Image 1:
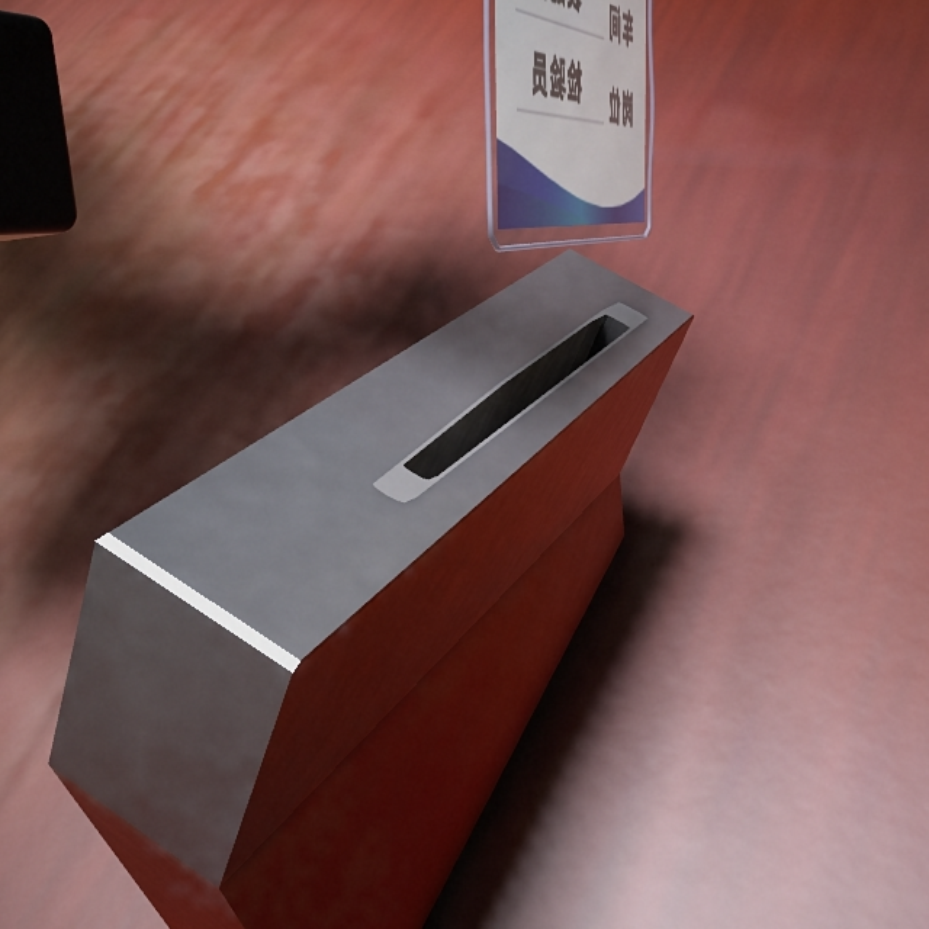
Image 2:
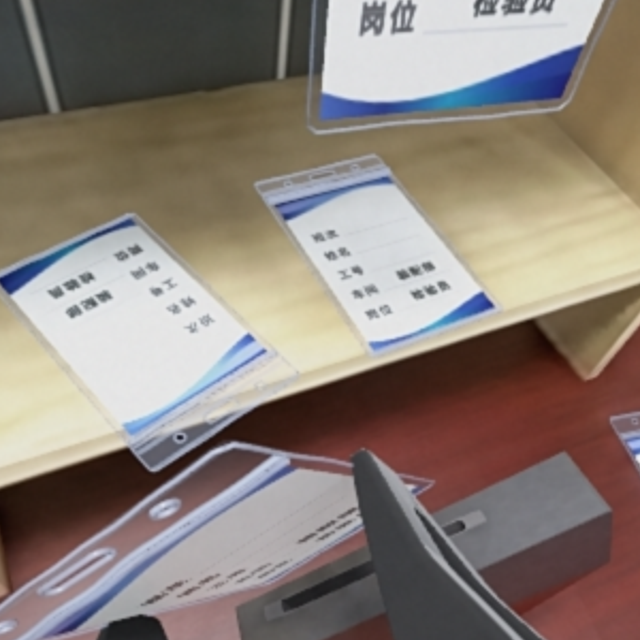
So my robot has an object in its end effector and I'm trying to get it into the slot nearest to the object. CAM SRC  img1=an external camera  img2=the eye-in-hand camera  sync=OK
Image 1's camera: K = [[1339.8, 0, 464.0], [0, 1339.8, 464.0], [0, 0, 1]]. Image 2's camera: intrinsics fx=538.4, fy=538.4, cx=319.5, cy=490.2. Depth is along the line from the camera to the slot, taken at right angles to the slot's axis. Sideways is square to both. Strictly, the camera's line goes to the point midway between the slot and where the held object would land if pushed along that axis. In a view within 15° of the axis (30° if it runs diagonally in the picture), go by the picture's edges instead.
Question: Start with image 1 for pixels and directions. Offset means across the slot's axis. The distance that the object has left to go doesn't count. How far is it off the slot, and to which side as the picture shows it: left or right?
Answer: 0.7 mm to the left

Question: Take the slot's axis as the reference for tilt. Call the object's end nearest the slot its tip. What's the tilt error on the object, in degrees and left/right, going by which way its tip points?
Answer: 23° right

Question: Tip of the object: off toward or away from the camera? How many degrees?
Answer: Toward, 21°
